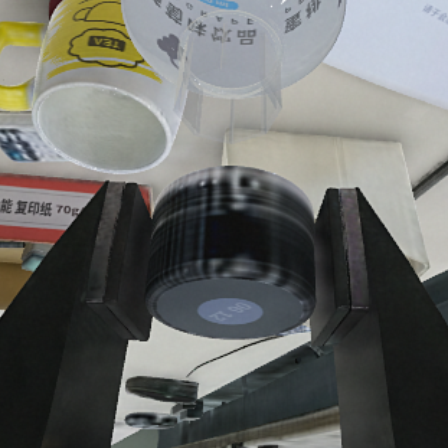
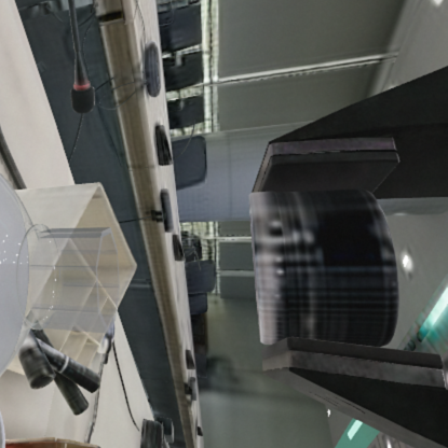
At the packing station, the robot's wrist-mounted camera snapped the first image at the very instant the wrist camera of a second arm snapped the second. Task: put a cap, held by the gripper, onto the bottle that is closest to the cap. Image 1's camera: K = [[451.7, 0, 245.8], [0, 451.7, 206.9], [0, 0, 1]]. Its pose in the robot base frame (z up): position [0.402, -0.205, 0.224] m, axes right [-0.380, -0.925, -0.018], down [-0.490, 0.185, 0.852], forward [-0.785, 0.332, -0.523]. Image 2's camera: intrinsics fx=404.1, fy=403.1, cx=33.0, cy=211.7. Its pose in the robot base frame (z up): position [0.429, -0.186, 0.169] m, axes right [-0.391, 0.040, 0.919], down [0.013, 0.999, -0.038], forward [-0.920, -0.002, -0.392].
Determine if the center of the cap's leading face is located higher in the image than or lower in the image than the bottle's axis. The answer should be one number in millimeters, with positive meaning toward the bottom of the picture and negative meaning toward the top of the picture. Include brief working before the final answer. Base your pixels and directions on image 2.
Leading end at (254, 266), bottle at (109, 278)
Gap along the axis ≈ 32.0 mm
Pushed straight on, it lands at (107, 264)
Its miss has a component of 13.4 px toward the top of the picture
Scale that way ≈ 4.07 px/mm
Offset = 13.4 / 4.07 = 3.3 mm
Final answer: -3.3
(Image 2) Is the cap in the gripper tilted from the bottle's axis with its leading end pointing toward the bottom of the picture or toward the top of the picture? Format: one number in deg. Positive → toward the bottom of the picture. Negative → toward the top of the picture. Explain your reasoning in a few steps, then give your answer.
Leading end at (254, 266)
20 mm back along its center line: (373, 266)
If it were straight, that would be at (370, 268)
The difference has a component of 2.0 px toward the top of the picture
At about 5.23 px/mm, that's 2.0 / 5.23 = 0.4 mm
Its back end leans asin(0.4 / 20) = 1° that way, so its leading end points toward the bottom of the picture
Final answer: 1
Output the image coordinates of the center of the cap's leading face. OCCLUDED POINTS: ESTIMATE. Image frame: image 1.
(233, 217)
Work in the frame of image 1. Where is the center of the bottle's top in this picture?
(227, 109)
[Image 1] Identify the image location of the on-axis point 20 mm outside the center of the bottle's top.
(223, 176)
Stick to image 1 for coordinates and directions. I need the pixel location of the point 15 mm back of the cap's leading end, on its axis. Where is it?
(230, 284)
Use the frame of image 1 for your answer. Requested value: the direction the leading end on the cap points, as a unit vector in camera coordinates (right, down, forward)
[0.02, -0.81, 0.59]
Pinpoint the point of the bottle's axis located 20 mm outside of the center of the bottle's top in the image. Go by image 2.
(195, 280)
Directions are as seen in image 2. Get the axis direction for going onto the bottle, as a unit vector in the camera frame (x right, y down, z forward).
[-0.92, 0.04, 0.39]
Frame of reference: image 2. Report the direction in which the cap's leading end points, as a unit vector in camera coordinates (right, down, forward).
[-0.89, 0.07, 0.46]
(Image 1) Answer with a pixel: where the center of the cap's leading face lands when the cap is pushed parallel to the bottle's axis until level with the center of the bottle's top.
(238, 101)
